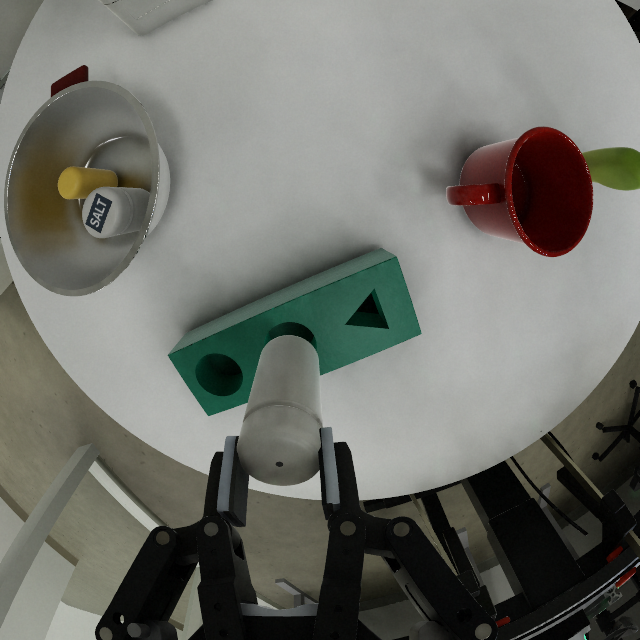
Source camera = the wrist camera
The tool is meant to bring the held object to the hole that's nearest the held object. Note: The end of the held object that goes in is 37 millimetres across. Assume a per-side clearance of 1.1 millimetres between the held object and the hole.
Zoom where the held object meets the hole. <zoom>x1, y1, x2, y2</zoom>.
<zoom>150, 270, 430, 550</zoom>
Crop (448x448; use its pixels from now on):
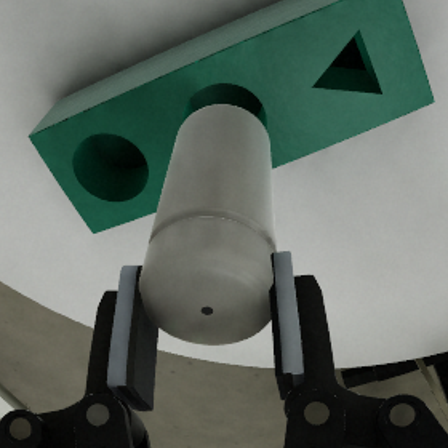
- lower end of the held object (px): [223, 144]
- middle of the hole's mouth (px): [224, 123]
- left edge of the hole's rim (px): [182, 119]
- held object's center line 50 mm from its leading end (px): [215, 223]
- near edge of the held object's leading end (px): [226, 102]
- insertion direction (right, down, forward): [-0.05, -0.35, 0.94]
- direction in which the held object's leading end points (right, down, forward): [-0.03, -0.38, 0.92]
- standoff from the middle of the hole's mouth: 33 mm
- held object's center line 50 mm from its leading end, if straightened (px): [217, 218]
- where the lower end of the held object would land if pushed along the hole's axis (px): [225, 110]
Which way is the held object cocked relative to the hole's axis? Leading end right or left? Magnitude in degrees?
right, 1°
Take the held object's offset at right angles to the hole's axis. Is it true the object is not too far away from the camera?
Yes
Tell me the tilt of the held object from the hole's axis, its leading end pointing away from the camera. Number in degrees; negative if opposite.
-2
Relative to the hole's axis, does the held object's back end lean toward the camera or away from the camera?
away
